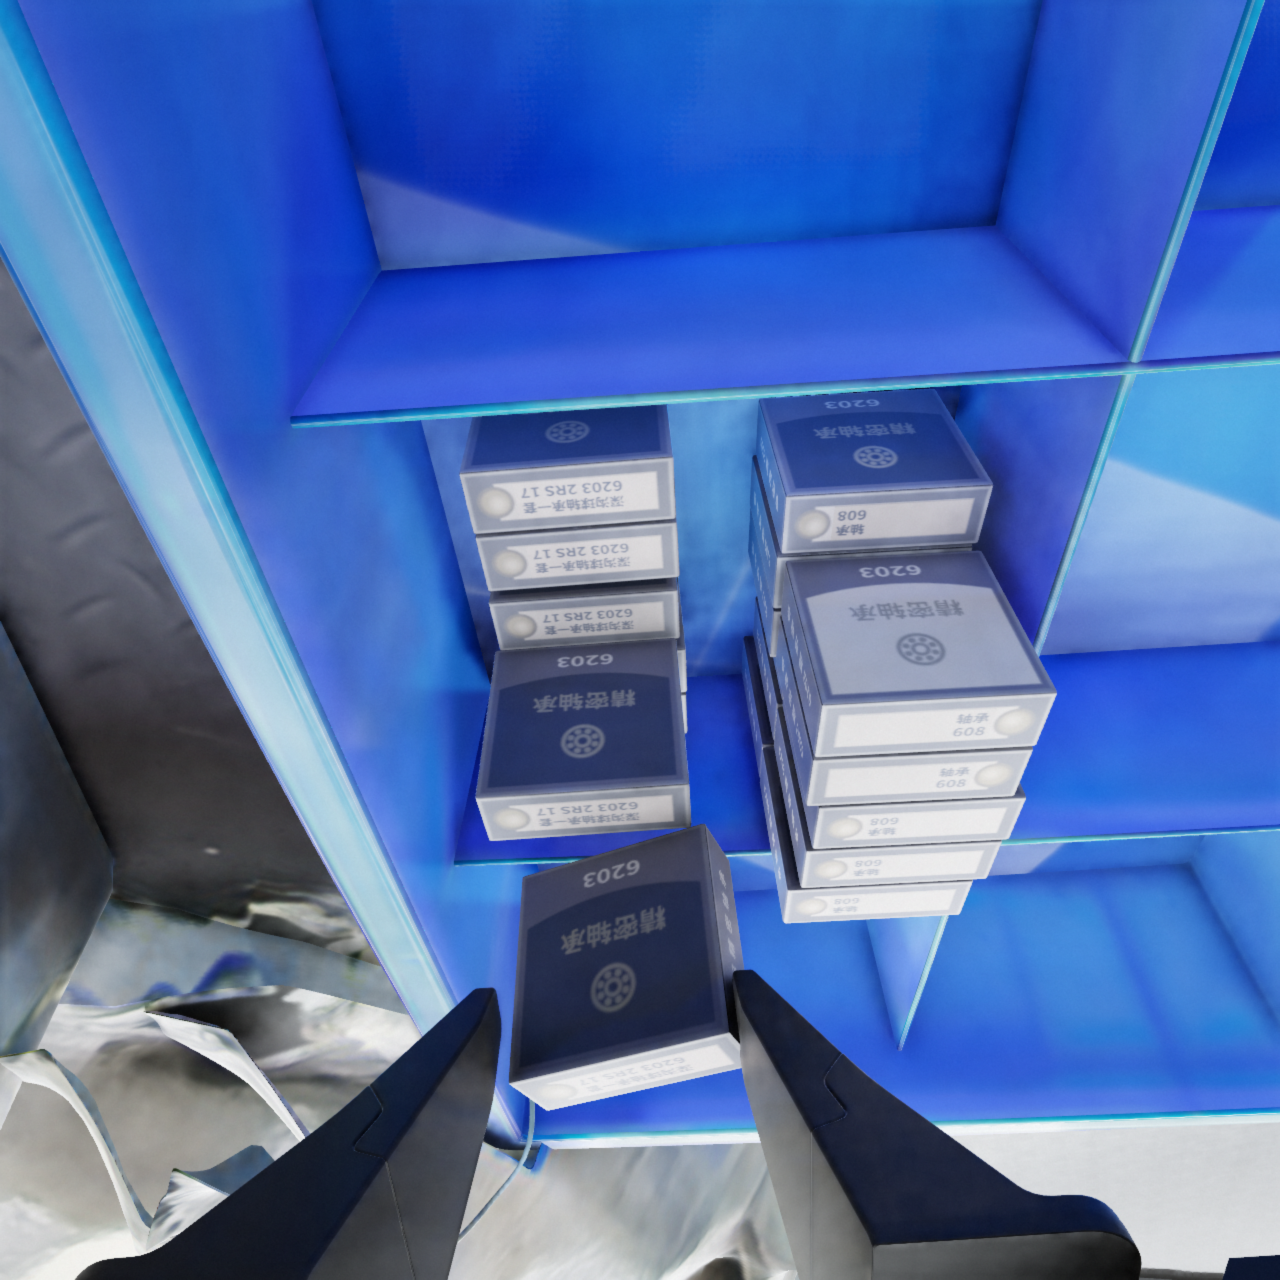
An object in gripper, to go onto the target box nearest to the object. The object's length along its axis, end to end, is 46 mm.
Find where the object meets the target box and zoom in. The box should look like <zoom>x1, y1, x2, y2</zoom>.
<zoom>230, 580, 850, 1200</zoom>
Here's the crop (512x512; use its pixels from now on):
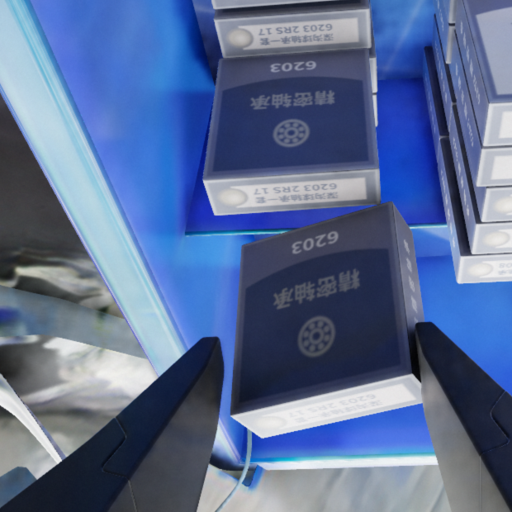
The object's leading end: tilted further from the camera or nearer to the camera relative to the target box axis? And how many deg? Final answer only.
1° further
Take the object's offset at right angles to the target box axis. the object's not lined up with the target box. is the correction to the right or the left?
to the left
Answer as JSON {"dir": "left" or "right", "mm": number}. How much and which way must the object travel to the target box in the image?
{"dir": "left", "mm": 5}
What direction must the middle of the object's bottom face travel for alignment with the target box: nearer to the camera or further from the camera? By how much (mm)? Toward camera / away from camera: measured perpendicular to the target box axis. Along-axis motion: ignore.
2 mm further
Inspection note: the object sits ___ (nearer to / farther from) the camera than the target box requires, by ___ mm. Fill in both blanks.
Nearer to, 2 mm
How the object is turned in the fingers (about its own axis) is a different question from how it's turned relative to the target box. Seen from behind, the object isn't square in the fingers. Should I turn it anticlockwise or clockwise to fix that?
clockwise
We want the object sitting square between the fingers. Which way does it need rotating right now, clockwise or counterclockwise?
It needs rotating clockwise, by 20°.
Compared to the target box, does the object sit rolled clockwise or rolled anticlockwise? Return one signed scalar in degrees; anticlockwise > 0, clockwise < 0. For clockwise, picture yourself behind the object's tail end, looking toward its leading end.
+20
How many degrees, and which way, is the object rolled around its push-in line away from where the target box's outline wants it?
20° counterclockwise.
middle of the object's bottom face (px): (326, 237)
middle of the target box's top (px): (308, 116)
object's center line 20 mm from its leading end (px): (328, 304)
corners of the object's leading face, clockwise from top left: (240, 244), (392, 199), (412, 230), (267, 271)
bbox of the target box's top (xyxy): [235, 94, 378, 137]
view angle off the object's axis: 57°
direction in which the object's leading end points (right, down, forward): [-0.04, -0.66, 0.75]
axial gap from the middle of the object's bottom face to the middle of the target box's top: 47 mm
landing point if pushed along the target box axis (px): (323, 112)
